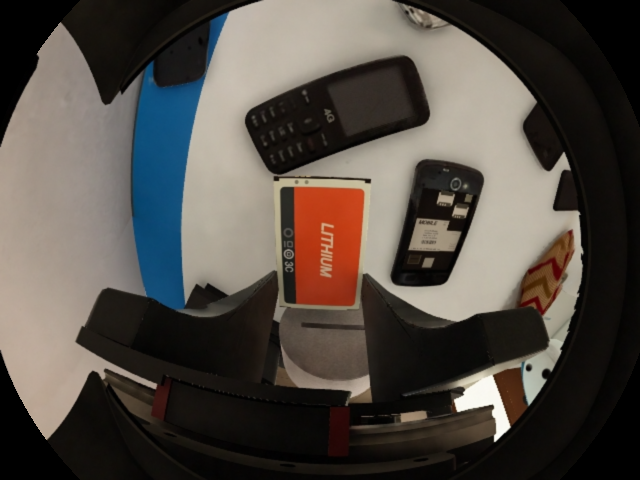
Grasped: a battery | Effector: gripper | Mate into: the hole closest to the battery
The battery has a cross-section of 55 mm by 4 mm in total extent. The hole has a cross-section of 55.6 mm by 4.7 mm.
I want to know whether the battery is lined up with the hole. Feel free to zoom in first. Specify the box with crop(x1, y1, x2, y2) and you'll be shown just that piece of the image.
crop(210, 160, 430, 380)
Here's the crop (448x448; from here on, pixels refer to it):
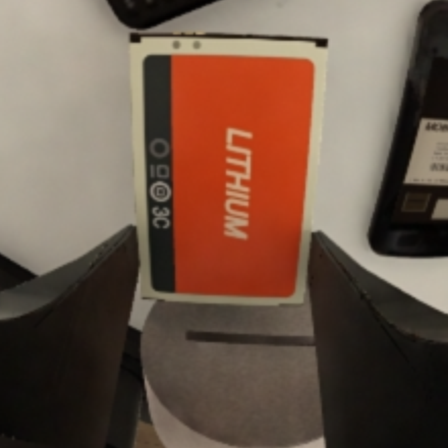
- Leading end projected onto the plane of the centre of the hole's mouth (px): (219, 334)
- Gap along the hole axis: 19.6 mm

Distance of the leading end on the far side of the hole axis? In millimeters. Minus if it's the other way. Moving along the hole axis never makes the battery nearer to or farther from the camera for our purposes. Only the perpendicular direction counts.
+0.5
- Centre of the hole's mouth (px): (261, 339)
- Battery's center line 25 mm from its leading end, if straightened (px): (224, 246)
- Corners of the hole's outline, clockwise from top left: (186, 330), (334, 336), (336, 346), (184, 340)
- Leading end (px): (221, 300)
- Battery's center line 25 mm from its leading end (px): (223, 236)
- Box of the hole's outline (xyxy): [184, 330, 336, 346]

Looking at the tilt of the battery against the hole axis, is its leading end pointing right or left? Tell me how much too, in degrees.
2.5 degrees right

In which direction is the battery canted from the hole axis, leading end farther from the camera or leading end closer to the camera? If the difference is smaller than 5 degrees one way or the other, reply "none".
Closer

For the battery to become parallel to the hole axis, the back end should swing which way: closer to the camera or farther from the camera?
Closer

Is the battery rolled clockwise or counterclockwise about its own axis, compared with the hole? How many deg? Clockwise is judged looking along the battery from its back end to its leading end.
0.3 degrees clockwise
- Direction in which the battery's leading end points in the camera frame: [-0.02, 0.94, 0.34]
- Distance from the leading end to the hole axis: 15.4 mm
